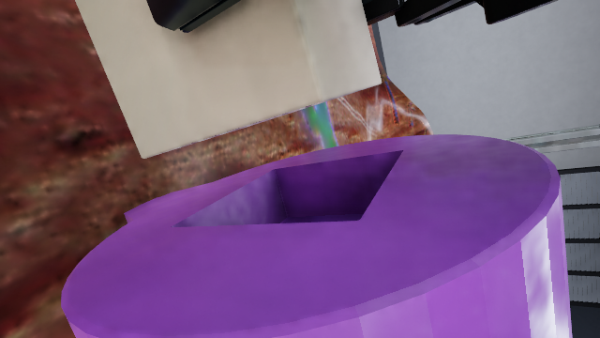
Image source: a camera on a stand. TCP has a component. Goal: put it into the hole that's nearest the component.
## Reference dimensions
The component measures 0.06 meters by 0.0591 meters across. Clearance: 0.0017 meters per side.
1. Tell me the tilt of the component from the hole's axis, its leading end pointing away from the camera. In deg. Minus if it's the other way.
-0.9

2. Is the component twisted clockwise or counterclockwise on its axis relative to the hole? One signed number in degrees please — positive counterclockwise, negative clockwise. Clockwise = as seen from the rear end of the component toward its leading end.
+0.8

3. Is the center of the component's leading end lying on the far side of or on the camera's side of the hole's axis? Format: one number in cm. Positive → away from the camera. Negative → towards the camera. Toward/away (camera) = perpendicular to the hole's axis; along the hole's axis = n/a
-0.33

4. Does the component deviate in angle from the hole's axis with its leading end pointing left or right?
Right
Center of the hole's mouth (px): (299, 184)
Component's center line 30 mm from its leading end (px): (245, 23)
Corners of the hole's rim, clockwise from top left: (169, 227), (274, 169), (403, 150), (359, 221)

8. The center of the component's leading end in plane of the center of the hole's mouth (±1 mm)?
No
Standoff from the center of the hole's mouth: 2.47 cm
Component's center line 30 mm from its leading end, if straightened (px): (250, 21)
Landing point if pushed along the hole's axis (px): (294, 188)
